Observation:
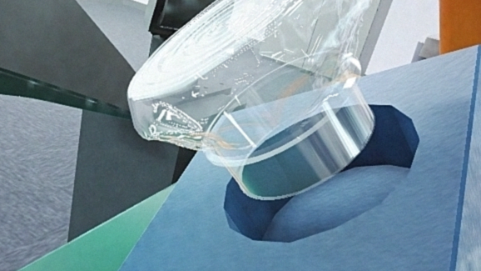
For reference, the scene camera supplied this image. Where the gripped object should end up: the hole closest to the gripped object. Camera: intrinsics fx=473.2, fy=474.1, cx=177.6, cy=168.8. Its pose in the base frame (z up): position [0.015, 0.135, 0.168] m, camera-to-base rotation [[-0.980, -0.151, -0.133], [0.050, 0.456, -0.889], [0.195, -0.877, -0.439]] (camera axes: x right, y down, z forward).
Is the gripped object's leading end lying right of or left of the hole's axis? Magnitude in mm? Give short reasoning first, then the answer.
Leading end at [301, 147], hole at [311, 166]
Gap along the axis ≈ 7.1 mm
Pushed straight in, it lands at [312, 165]
Its miss has a component of 0.8 px right
Scale that way ≈ 3.56 px/mm
Offset = 0.8 / 3.56 = 0.2 mm
Answer: 0.2 mm right
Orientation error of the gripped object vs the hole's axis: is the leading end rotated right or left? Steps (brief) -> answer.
Leading end at [301, 147]
30 mm back along its center line: [246, 61]
If it were straight, that would be at [252, 58]
The difference has a component of 6.5 px left
At about 3.99 px/mm, that's 6.5 / 3.99 = 1.6 mm
Its rear end leans asin(1.6 / 30) = 3° that way, so its leading end points right
Answer: Right
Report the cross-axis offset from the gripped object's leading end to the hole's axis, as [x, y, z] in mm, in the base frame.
[0.2, 0.0, -0.2]
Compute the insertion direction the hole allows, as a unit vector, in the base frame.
[-0.69, 0.00, -0.73]
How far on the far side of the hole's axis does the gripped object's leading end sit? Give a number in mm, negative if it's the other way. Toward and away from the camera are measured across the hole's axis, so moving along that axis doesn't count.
0.0
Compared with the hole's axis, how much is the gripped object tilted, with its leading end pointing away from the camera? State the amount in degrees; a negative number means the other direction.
-1
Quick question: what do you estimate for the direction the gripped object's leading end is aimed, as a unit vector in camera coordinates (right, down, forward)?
[0.57, 0.72, 0.39]
